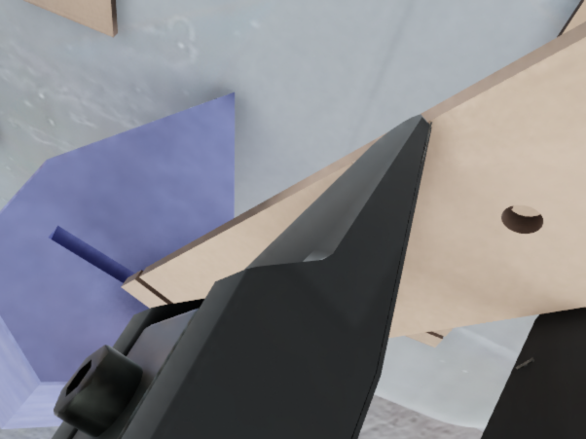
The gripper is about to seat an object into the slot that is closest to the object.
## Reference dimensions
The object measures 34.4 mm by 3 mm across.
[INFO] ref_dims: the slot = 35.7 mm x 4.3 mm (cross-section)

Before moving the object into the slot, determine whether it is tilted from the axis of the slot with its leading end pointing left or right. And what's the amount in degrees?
left, 4°

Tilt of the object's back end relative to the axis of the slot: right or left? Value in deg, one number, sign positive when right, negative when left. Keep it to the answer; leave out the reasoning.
+4

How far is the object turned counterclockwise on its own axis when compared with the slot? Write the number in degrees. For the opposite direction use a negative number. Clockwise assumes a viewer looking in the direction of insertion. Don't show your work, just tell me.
-3

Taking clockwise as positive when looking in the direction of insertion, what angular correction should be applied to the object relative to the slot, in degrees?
-3°

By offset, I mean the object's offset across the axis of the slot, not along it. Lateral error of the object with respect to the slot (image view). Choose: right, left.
Right

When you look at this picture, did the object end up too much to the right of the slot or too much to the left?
right

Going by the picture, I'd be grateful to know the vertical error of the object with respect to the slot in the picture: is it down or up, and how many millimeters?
Down, 13.2 mm

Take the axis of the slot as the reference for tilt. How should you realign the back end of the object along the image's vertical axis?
Tilt it up
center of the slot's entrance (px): (115, 270)
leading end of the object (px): (178, 322)
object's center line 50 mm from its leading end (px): (287, 287)
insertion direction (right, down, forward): [-0.56, 0.36, 0.75]
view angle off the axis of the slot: 27°
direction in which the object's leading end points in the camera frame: [-0.61, 0.19, 0.77]

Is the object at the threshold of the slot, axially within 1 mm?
no
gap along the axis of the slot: 6.0 mm
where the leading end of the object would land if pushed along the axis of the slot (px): (170, 329)
